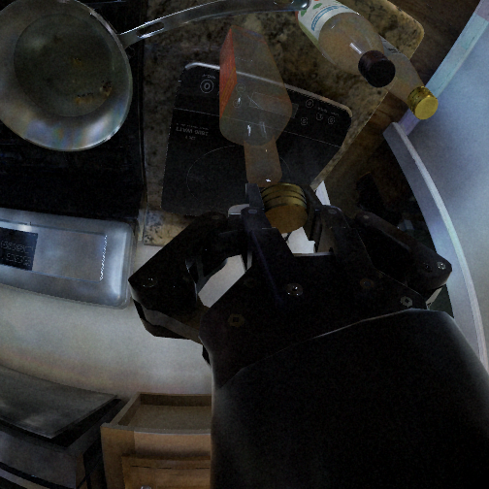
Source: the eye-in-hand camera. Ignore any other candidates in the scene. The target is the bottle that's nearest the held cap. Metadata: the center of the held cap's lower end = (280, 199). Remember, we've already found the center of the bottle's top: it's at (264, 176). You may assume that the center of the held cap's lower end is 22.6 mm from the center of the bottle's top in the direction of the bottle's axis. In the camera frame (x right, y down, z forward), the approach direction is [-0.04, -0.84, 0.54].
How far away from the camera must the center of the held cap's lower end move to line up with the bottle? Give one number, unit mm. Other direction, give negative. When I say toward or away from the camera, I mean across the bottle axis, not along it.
2.7
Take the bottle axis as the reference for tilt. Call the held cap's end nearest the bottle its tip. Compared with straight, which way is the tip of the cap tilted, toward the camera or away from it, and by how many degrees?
Away from the camera, 6°
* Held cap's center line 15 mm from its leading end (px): (283, 218)
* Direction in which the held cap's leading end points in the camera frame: [-0.01, -0.79, 0.62]
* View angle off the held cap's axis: 51°
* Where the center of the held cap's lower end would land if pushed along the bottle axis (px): (275, 172)
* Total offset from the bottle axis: 8.4 mm
